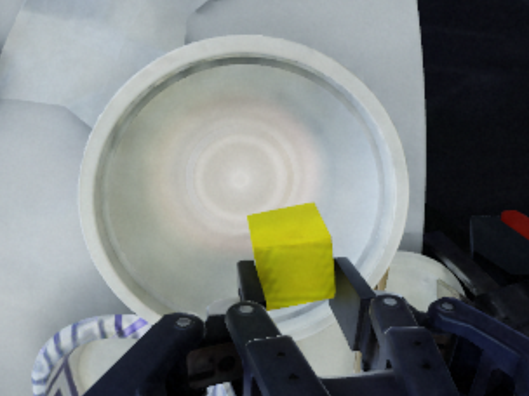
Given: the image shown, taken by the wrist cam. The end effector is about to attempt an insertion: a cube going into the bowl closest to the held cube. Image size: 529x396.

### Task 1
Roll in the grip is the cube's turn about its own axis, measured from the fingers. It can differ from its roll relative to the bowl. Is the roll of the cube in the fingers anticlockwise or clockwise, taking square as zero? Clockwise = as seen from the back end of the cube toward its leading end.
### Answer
Anticlockwise
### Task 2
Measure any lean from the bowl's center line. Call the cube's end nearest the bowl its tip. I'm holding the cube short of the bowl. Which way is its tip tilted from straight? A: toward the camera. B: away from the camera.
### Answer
A
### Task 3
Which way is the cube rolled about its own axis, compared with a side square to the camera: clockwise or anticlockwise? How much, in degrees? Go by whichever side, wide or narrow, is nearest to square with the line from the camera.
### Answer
Clockwise, 7°
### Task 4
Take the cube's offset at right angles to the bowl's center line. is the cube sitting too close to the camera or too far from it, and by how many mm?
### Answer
too far from the camera, 11.9 mm
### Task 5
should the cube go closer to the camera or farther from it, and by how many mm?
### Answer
closer to the camera, 11.9 mm
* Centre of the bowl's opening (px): [248, 210]
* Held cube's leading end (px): [285, 237]
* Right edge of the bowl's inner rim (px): [391, 166]
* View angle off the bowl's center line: 21°
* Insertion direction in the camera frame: [0.01, -0.44, 0.90]
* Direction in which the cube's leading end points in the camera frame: [0.00, -0.55, 0.84]
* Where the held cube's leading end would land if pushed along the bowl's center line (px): [281, 226]
